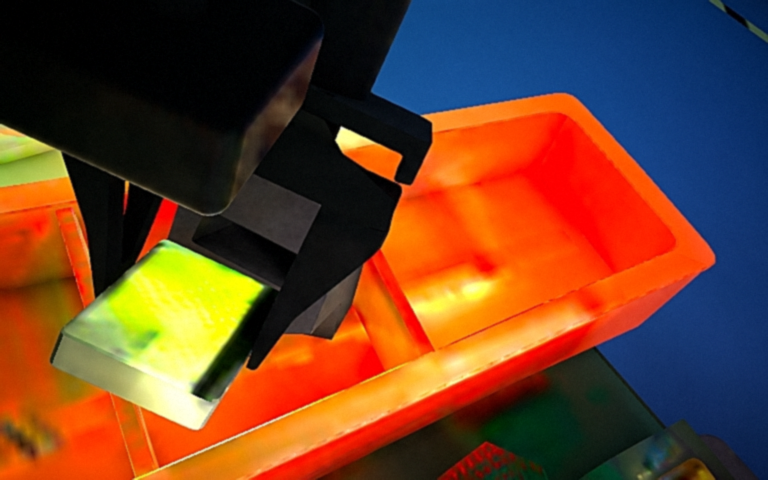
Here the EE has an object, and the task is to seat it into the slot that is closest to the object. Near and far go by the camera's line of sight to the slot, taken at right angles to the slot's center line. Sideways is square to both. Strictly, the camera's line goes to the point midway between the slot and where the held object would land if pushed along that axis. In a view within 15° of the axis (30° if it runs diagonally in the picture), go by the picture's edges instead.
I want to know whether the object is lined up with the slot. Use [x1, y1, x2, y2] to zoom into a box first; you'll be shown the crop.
[10, 80, 410, 480]
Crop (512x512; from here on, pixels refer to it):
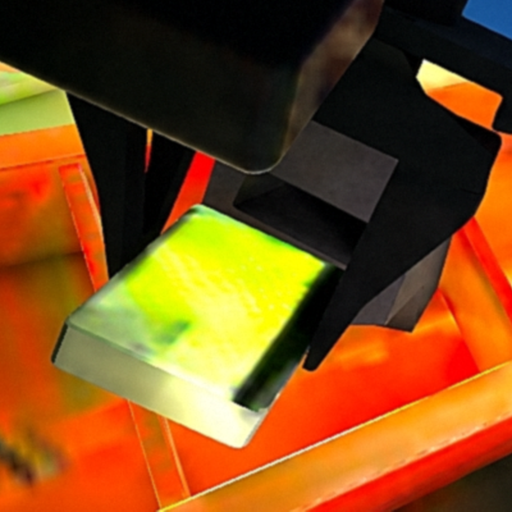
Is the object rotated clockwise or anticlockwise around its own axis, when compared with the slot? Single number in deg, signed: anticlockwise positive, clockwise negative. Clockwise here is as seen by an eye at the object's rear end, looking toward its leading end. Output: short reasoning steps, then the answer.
Across its leading end, its midline runs from [186, 218] to [344, 291]
Matched to the slot, that would run from [185, 221] to [345, 289]
So it's rolled about 2° clockwise
Answer: -2
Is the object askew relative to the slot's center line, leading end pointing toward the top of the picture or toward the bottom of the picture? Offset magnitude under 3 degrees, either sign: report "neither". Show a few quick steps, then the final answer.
Leading end at [265, 255]
50 mm back along its center line: [181, 352]
If it were straight, that would be at [165, 312]
The difference has a component of 43.1 px toward the bottom of the picture
At about 3.96 px/mm, that's 43.1 / 3.96 = 10.9 mm
Its rear end leans asin(10.9 / 50) = 13° that way, so its leading end points toward the top of the picture
Answer: up
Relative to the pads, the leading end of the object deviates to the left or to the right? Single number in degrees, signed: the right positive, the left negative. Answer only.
2
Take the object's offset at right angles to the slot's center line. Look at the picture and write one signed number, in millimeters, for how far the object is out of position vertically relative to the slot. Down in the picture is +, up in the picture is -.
+3.8 mm
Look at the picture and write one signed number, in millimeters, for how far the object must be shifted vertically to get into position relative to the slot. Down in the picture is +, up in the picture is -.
-3.8 mm
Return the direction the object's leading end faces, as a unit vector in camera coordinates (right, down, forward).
[0.18, -0.44, 0.88]
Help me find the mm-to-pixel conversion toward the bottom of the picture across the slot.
2.8
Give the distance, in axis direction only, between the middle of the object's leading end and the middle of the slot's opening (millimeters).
34.5
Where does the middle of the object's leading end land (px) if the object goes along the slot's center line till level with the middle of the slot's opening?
[314, 227]
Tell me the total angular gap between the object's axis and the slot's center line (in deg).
13
